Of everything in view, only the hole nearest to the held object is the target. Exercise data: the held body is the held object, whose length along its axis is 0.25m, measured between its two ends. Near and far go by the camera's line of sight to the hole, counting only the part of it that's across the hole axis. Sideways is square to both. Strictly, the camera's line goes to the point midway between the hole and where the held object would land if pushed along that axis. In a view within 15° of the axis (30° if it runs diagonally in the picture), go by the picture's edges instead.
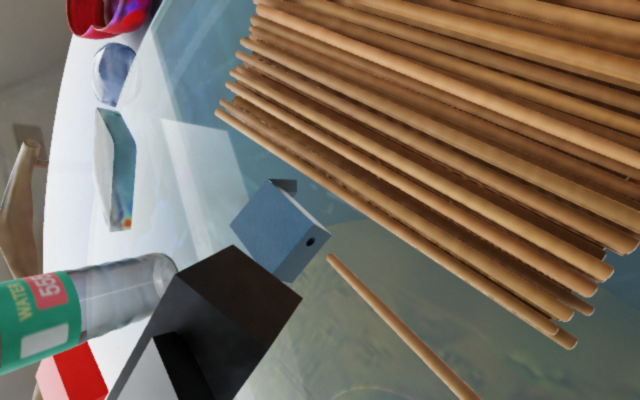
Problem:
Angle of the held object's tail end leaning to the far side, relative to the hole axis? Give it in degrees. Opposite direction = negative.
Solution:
6
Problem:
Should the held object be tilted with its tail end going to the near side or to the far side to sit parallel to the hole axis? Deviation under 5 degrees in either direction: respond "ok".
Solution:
Near side
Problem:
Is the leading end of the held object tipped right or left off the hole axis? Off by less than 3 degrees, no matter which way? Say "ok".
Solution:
ok
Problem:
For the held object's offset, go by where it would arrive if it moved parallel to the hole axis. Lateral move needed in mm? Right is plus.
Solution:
-2 mm
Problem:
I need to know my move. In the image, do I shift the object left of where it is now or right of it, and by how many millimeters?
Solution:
Left of it, 2 mm
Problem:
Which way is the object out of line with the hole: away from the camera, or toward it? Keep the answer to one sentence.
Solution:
It is out of line away from the camera.
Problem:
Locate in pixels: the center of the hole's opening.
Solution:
x=310, y=241
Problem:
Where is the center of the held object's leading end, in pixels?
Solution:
x=329, y=255
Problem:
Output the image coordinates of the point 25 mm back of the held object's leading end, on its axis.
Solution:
x=359, y=286
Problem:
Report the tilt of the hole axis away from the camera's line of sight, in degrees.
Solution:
57 degrees
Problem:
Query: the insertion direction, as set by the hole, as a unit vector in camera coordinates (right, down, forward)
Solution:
[-0.61, -0.51, 0.60]
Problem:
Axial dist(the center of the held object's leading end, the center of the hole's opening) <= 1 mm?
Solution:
No
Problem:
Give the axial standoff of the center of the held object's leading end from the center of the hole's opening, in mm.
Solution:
14 mm
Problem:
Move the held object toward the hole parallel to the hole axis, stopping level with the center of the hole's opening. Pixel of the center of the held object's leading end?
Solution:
x=314, y=241
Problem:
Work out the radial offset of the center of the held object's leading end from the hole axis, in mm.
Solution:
3 mm
